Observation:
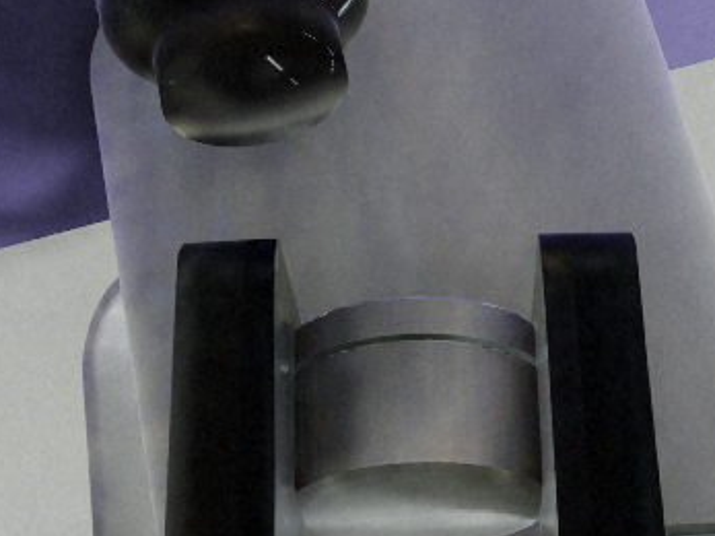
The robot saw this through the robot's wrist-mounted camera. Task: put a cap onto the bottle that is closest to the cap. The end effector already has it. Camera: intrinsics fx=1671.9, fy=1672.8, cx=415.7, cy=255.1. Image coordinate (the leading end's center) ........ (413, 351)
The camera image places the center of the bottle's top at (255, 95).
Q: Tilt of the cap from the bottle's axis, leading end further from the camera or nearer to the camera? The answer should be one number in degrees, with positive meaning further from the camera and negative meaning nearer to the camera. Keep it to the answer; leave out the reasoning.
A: -0.1
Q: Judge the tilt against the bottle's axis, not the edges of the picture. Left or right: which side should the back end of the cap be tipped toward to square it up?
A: Right
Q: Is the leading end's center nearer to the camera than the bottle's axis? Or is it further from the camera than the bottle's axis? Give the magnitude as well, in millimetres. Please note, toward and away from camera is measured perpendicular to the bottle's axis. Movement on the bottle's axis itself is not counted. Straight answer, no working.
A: further, 5.0 mm
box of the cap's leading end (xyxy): [280, 293, 546, 402]
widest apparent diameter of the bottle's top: 190 px
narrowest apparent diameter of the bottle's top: 106 px
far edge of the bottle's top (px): (268, 144)
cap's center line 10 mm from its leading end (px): (417, 469)
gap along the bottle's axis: 24.1 mm
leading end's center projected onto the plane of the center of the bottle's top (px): (356, 106)
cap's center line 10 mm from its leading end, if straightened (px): (440, 465)
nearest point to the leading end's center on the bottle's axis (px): (306, 348)
